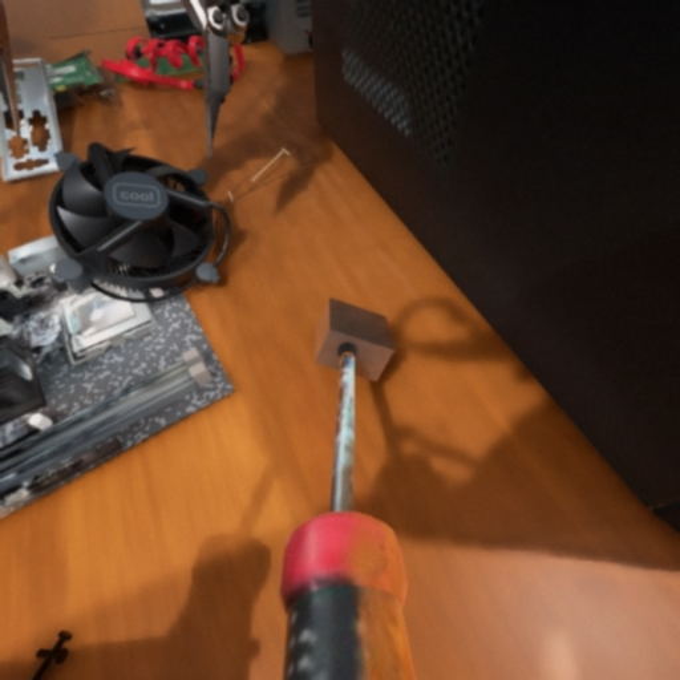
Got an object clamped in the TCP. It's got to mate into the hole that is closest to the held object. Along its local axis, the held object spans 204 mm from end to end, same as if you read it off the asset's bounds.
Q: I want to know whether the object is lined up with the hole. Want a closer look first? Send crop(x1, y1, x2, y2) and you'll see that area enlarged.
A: crop(280, 310, 420, 450)
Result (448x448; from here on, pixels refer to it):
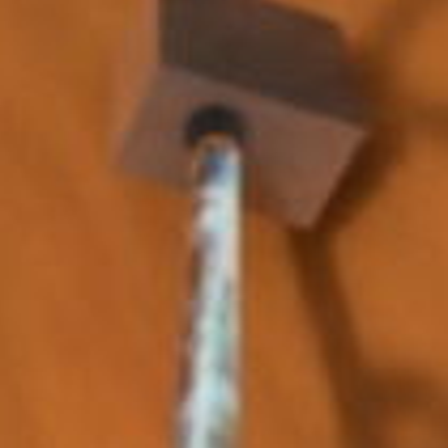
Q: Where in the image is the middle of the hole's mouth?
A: (216, 132)
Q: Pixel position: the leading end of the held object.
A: (216, 148)
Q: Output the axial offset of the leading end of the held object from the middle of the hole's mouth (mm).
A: 3.6
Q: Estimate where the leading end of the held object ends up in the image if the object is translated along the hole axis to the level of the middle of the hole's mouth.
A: (215, 134)
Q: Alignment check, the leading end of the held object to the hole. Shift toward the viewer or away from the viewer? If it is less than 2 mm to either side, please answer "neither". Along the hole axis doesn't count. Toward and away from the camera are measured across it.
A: neither
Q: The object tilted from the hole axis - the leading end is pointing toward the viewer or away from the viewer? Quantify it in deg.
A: 3.6° away
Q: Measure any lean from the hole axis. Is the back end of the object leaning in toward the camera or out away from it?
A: toward
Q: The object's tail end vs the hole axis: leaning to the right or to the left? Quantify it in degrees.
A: 0.8° left
